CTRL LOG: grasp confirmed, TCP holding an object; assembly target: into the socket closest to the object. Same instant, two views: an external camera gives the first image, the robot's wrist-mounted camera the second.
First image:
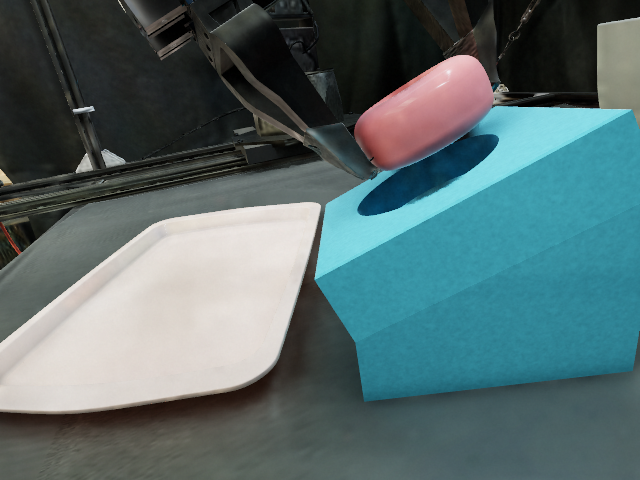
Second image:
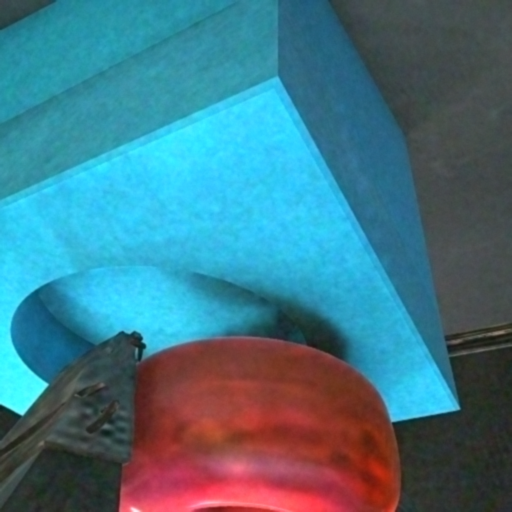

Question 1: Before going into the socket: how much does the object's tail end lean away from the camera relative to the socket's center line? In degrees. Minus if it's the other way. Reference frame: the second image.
-1
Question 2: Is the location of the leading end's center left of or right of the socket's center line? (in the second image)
right
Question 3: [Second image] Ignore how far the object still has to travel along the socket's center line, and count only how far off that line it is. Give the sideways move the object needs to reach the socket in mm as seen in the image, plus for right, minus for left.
-19 mm
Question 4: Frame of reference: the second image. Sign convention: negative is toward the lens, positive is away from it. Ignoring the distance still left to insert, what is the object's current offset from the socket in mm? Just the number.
2
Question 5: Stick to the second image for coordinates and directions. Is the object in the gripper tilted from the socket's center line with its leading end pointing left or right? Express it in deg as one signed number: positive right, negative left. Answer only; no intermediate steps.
1
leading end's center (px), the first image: (434, 141)
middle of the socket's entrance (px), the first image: (422, 174)
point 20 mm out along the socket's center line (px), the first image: (400, 131)
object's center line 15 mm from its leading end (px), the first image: (418, 110)
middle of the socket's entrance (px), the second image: (162, 358)
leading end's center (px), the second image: (248, 398)
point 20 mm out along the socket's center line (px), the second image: (148, 450)
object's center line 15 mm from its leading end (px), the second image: (244, 469)
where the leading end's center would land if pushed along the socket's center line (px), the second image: (249, 369)
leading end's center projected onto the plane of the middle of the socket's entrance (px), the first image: (441, 154)
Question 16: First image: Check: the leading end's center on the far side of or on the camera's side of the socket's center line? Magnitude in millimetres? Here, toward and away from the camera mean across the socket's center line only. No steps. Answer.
16 mm to the far side
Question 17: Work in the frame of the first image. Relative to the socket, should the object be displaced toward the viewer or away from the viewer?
Toward the viewer
